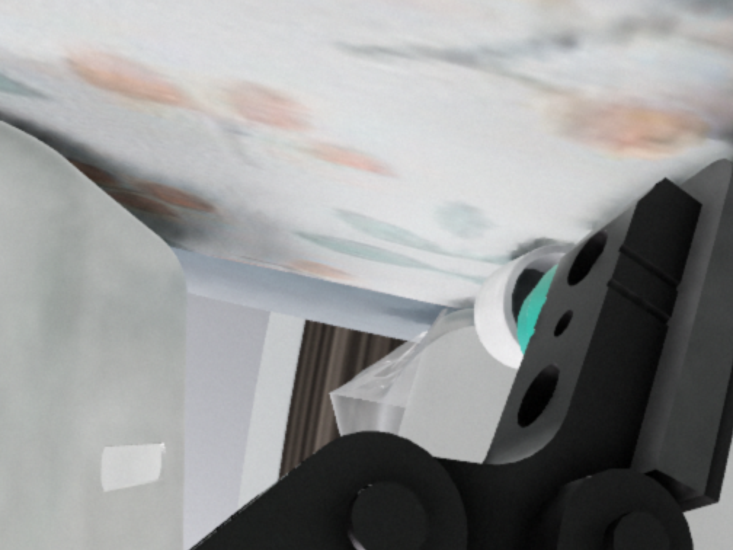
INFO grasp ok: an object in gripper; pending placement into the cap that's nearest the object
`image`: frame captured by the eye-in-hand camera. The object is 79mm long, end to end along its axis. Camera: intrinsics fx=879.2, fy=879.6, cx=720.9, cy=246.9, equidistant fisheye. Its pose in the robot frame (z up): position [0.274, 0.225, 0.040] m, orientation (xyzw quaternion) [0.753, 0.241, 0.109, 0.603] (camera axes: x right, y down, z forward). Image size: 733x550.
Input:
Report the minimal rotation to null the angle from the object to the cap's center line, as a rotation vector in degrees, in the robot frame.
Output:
[1, 0, 5]

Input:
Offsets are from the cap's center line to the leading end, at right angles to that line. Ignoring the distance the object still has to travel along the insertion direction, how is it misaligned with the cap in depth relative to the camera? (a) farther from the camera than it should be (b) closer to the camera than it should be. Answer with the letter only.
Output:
b

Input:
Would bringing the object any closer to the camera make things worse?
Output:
Yes

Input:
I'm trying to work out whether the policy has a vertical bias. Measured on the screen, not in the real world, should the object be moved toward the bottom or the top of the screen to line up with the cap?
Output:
Top

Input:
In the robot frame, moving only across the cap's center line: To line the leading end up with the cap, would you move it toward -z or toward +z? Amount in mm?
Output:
6.9 mm -z

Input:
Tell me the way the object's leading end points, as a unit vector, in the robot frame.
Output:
[-0.09, -1.00, 0.02]

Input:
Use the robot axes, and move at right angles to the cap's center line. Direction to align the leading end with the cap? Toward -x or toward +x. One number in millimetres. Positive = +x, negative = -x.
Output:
3.0

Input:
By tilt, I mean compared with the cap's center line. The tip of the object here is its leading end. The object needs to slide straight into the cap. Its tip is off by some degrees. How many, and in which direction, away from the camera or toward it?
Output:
5 degrees, toward the camera.

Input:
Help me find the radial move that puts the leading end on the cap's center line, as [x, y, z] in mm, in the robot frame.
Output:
[3.0, 0.0, -6.9]

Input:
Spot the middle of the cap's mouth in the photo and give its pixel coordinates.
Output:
(562, 304)

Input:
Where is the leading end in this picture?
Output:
(566, 330)

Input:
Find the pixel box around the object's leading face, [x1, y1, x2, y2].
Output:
[516, 277, 614, 384]

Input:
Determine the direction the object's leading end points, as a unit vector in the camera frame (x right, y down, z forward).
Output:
[-0.57, 0.16, 0.81]

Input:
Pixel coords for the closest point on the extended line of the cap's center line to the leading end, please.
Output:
(588, 296)

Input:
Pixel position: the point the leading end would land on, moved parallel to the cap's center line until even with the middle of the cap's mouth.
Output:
(541, 336)
